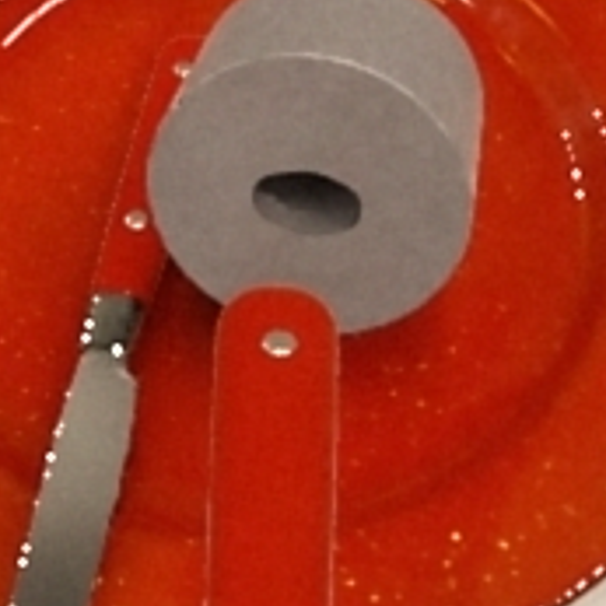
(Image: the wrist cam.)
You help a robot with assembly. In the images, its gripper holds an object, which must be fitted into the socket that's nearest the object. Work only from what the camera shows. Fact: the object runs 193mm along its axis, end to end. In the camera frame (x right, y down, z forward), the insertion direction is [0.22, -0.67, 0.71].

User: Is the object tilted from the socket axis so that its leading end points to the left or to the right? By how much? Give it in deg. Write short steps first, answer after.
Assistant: Leading end at [278, 294]
50 mm back along its center line: [269, 547]
If it were straight, that would be at [209, 514]
The difference has a component of 67.7 px to the right
At about 7.61 px/mm, that's 67.7 / 7.61 = 8.9 mm
Its rear end leans asin(8.9 / 50) = 10° that way, so its leading end points to the left
=> left, 10°
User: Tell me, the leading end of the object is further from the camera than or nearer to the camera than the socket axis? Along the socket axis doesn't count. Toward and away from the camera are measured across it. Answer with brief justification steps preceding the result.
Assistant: Leading end at [278, 294], socket at [306, 203]
Gap along the axis ≈ 35.1 mm
Pushed straight in, it lands at [312, 183]
Its miss has a component of 20.9 px nearer to the camera
Scale that way ≈ 4.65 px/mm
Offset = 20.9 / 4.65 = 4.5 mm
=> nearer
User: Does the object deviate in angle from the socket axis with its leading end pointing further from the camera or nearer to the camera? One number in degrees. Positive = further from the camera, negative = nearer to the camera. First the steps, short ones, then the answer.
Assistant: If it were straight, the object would be seen about 37° from end-on
It's seen about 42° from end-on
Its rear end leans 42 - 37 = 5° further from the camera, so its leading end points nearer to the camera
=> -5
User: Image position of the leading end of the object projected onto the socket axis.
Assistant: [271, 315]
